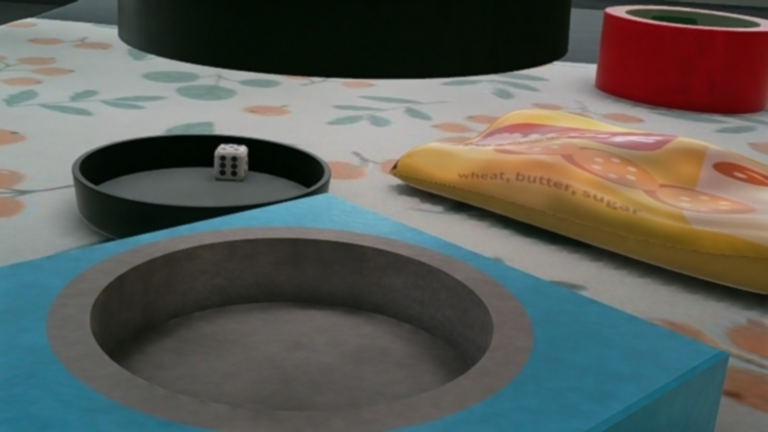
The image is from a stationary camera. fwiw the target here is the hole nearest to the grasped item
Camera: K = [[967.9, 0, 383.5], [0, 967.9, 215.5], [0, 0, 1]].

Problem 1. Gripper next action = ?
Shift the grasped item 7 mm left and 4 mm to the far side. Then guide it straight in.

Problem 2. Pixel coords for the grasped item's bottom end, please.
(345, 34)

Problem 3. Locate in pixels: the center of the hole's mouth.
(296, 308)

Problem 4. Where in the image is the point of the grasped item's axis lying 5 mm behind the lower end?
(346, 4)

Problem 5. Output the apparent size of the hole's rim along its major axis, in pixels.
403 px

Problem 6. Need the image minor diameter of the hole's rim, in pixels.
173 px

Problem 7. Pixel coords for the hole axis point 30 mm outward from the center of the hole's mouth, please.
(302, 160)

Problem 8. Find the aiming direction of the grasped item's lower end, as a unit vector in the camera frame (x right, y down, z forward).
[-0.04, 0.94, 0.33]

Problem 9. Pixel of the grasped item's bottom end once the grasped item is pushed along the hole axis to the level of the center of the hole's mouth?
(330, 318)
